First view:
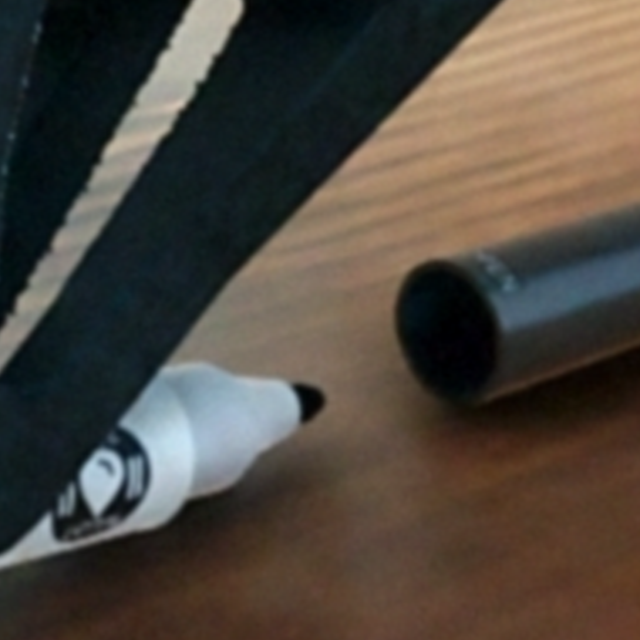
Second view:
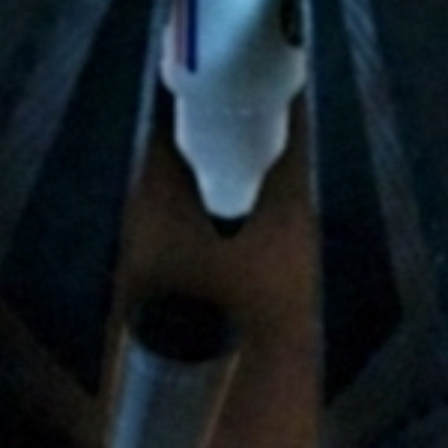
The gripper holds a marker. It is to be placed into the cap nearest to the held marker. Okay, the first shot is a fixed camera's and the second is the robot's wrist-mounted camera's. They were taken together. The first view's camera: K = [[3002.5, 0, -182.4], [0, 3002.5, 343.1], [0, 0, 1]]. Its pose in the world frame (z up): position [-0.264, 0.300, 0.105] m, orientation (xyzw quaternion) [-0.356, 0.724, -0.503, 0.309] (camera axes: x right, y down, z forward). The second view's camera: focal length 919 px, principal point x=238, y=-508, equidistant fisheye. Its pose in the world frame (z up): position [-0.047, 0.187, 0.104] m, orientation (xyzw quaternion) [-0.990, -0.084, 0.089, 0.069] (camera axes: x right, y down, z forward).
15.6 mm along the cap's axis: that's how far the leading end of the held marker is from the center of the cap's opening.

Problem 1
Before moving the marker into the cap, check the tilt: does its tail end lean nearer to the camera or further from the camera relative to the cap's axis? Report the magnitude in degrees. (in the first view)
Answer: 10 deg nearer
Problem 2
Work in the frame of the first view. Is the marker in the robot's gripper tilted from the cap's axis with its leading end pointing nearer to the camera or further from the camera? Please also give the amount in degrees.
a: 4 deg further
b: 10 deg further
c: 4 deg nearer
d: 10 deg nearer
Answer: b
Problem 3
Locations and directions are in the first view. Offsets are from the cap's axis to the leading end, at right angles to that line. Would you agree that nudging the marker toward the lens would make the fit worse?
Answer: No
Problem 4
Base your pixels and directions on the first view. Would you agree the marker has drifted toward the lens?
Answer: No
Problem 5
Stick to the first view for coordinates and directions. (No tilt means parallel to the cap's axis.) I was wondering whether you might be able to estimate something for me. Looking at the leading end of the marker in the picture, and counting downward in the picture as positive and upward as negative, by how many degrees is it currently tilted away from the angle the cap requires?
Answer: +3°
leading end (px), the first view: x=320, y=398
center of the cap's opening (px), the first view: x=448, y=332
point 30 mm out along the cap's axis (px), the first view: x=224, y=406
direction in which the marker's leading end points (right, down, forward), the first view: [0.75, -0.15, 0.64]
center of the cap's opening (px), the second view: x=184, y=327
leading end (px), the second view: x=227, y=236
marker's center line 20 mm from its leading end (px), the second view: x=231, y=123
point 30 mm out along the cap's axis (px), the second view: x=225, y=162
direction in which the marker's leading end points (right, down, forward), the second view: [-0.03, 1.00, -0.03]
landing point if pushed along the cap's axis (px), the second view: x=207, y=315
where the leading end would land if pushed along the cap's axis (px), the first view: x=433, y=360
